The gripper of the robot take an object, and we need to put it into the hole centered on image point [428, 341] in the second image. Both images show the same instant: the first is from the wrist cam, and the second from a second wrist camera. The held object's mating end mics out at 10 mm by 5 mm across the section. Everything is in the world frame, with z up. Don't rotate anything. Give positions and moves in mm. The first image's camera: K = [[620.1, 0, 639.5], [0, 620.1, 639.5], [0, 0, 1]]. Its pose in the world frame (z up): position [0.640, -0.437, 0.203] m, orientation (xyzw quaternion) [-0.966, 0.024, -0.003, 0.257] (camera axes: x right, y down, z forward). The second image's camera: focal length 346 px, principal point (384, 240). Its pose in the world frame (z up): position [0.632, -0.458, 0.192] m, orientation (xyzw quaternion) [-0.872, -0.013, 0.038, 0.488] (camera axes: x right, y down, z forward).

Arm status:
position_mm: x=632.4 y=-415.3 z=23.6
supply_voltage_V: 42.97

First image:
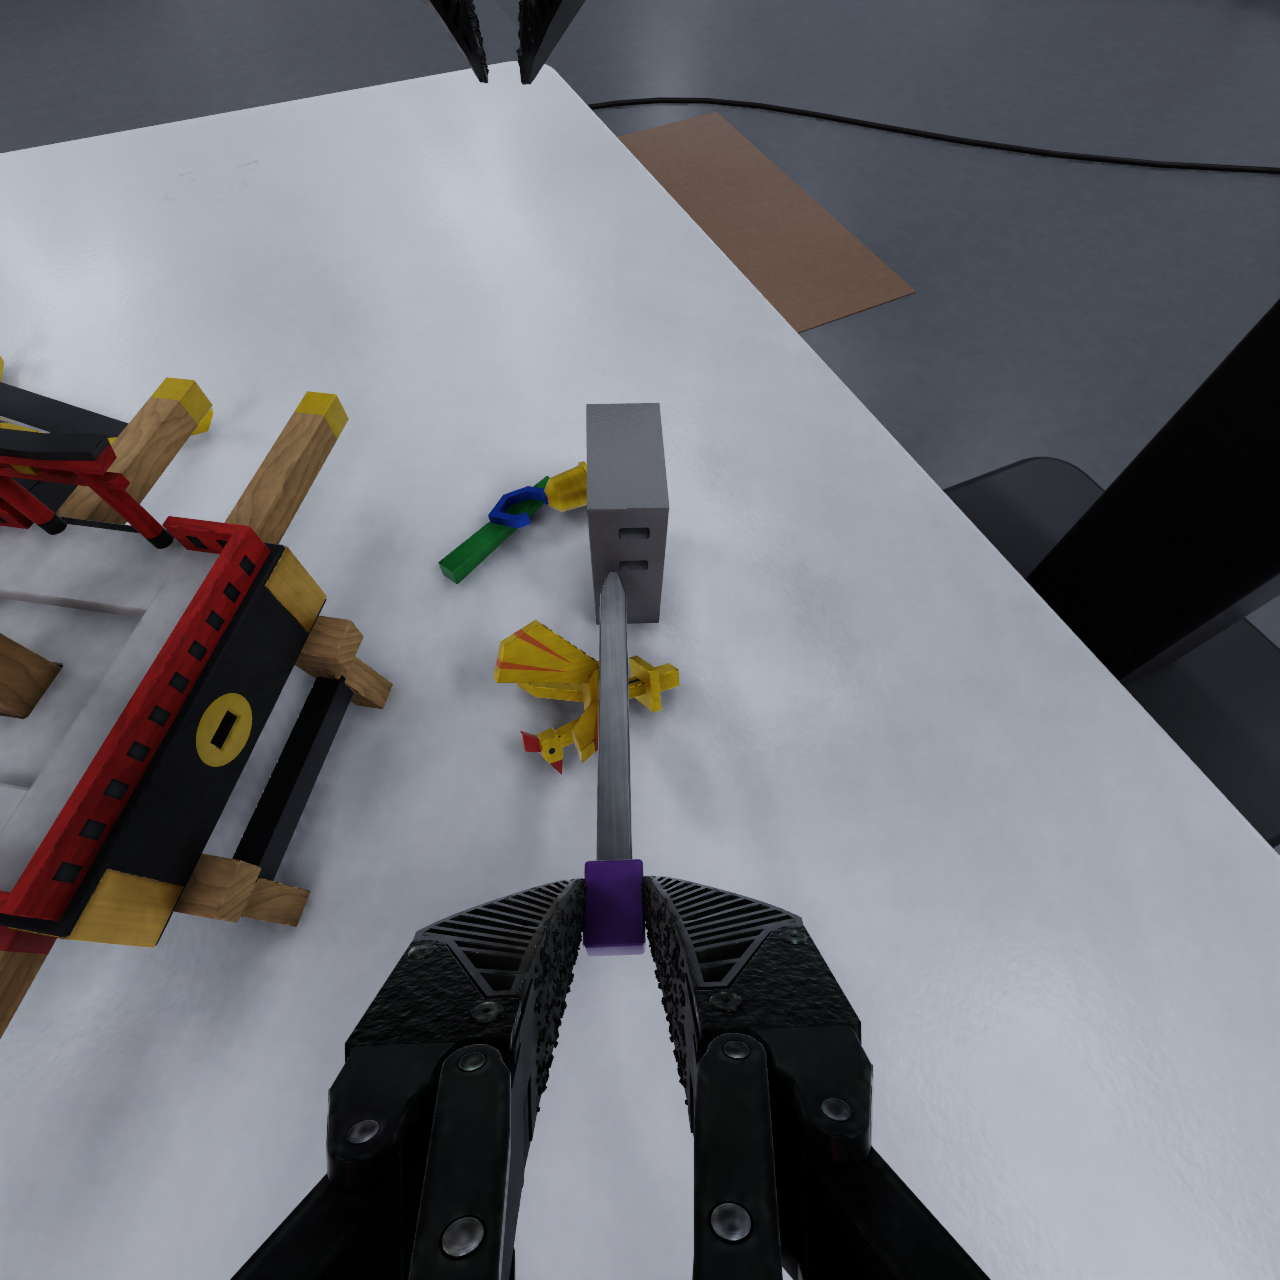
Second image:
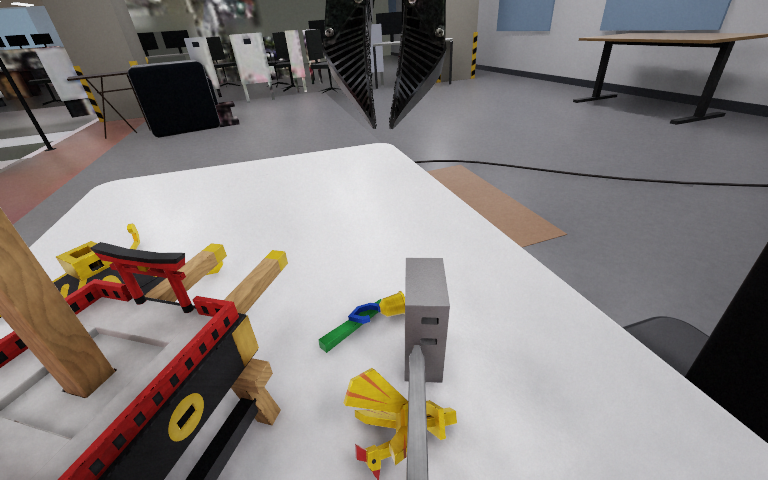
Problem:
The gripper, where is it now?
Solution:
x=632.4 y=-415.3 z=23.6

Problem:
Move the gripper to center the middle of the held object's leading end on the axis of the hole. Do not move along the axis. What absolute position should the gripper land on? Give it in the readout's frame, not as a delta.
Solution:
x=640.6 y=-415.3 z=27.9
